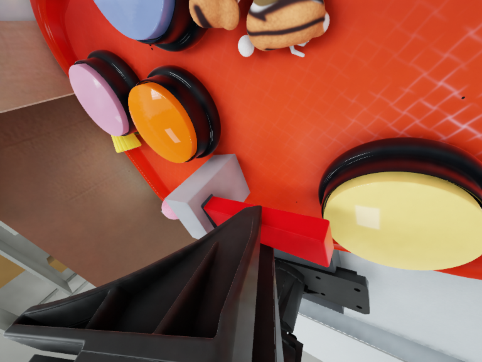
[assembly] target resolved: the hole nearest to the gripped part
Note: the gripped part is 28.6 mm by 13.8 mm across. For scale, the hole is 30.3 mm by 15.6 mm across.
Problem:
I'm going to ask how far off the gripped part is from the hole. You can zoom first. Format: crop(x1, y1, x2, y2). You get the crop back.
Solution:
crop(170, 110, 340, 280)
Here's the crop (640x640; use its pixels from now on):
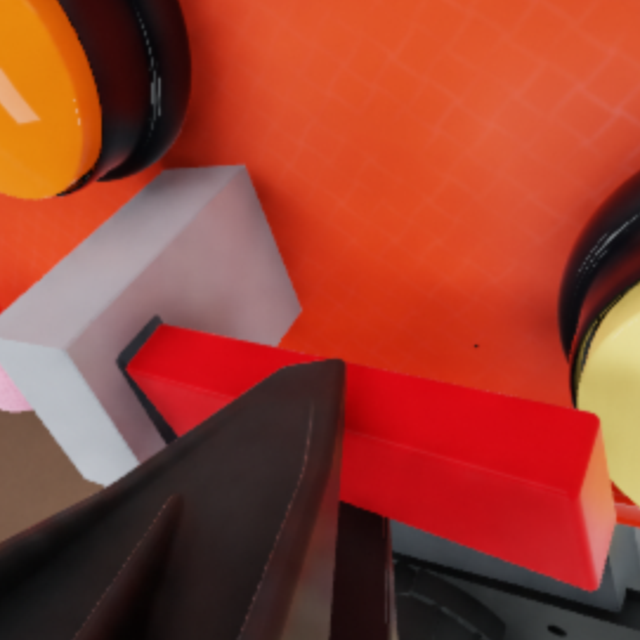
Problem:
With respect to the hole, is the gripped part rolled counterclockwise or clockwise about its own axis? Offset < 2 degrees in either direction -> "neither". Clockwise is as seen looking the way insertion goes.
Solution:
counterclockwise
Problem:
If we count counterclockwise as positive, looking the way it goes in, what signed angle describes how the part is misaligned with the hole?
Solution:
6°
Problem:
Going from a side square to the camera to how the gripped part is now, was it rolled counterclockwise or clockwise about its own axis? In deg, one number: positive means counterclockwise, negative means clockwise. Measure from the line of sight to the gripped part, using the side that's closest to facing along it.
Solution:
-27
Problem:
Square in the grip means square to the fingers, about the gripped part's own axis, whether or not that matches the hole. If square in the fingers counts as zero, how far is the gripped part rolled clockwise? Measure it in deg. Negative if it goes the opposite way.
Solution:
-7
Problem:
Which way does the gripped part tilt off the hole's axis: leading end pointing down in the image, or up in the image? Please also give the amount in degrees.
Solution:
up, 3 degrees
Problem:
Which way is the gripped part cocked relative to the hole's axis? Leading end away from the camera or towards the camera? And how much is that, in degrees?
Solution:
away, 3 degrees
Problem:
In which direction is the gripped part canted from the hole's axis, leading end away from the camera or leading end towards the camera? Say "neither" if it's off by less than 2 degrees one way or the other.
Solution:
away
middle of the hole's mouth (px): (164, 384)
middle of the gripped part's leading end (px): (171, 384)
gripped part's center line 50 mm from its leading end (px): (359, 438)
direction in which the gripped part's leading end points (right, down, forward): [-0.77, -0.09, 0.63]
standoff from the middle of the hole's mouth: 1.6 mm
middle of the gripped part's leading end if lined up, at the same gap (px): (169, 385)
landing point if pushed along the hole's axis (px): (166, 383)
